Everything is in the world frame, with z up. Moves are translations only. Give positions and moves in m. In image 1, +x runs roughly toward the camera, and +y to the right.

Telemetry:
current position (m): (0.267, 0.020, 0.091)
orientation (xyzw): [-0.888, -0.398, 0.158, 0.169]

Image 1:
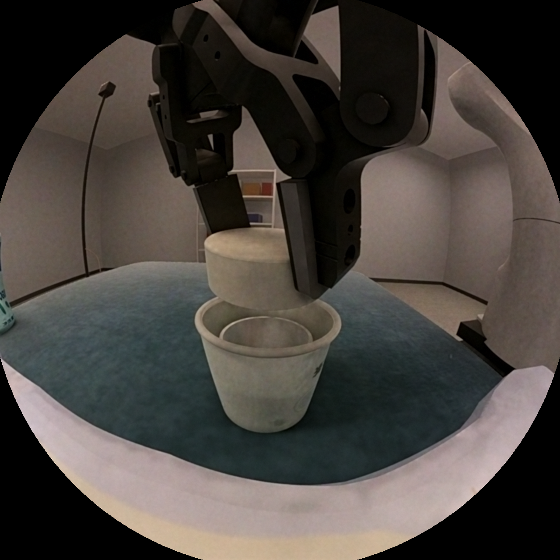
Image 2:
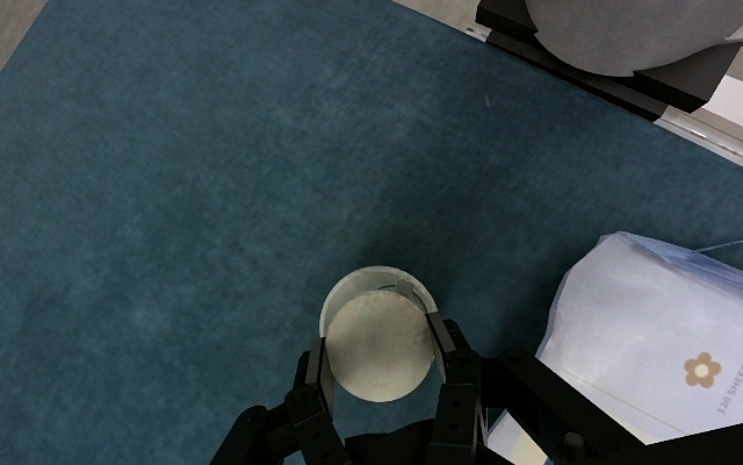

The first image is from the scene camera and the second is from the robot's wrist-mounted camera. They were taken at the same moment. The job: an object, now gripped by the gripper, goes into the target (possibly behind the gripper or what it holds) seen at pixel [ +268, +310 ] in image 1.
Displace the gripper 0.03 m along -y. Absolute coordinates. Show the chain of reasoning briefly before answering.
Now at (0.267, 0.020, 0.091)
Move by (0.000, -0.030, 0.000)
x: 0.267 + 0.000 = 0.267
y: 0.020 - 0.030 = -0.010
z: 0.091 + 0.000 = 0.091
Answer: (0.267, -0.010, 0.091)
